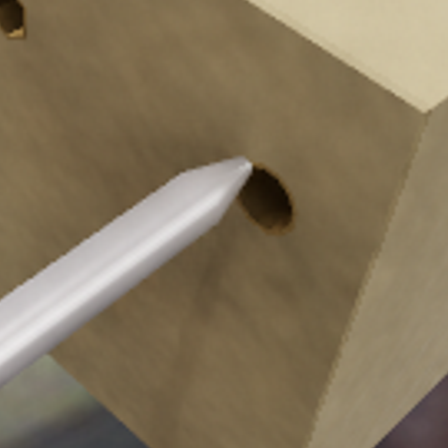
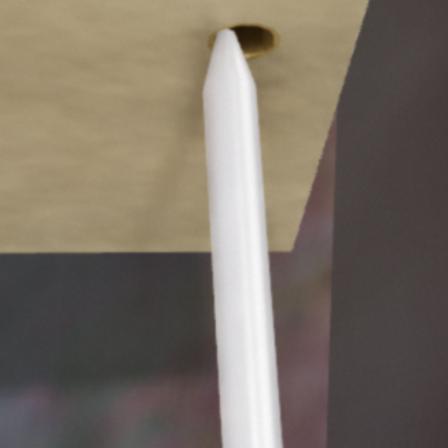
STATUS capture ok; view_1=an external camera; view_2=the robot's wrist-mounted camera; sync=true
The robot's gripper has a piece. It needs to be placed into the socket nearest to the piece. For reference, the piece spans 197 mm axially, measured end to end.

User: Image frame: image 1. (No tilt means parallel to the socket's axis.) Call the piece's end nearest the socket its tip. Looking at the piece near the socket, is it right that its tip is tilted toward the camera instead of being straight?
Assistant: Yes

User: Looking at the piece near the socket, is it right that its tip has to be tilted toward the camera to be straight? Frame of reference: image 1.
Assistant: No

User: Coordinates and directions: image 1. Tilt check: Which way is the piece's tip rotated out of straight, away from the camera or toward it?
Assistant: The tip is rotated 3° toward the camera.

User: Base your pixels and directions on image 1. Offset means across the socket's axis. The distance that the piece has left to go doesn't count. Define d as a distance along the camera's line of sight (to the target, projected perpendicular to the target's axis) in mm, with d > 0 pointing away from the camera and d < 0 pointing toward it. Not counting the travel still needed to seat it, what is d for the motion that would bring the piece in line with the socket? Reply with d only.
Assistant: 1.4

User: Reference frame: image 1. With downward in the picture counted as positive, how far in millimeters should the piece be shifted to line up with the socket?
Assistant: +3.4 mm

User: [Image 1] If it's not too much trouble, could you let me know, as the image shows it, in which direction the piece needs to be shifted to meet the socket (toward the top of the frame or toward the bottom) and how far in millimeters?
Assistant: Toward the bottom of the frame, 3.4 mm

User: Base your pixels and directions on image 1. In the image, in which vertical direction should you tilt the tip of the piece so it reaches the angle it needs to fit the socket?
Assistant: Down

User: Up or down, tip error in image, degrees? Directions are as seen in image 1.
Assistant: Up 3°

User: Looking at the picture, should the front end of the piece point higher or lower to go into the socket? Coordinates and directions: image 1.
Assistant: lower
